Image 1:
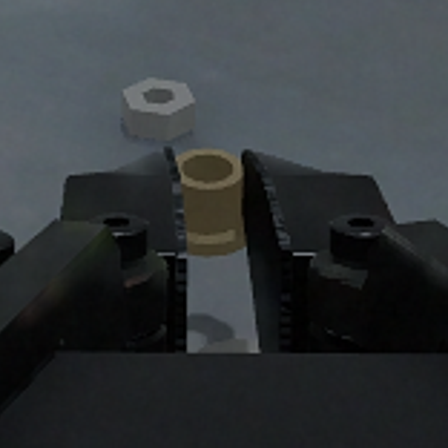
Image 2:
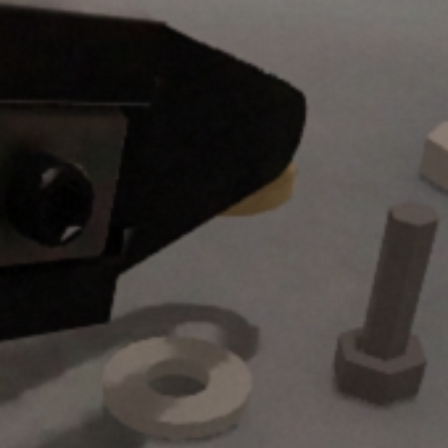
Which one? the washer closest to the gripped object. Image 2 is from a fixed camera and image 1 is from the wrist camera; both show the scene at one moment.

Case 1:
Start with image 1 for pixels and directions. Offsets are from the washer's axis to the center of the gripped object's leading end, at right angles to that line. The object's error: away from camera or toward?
Away from the camera.

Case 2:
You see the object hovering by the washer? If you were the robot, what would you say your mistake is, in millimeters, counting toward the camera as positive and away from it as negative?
-10.4 mm

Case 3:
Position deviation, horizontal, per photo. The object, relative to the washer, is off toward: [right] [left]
Left

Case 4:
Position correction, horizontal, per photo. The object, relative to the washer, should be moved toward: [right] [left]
Right

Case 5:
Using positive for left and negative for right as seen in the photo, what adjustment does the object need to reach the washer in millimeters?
-5.7 mm
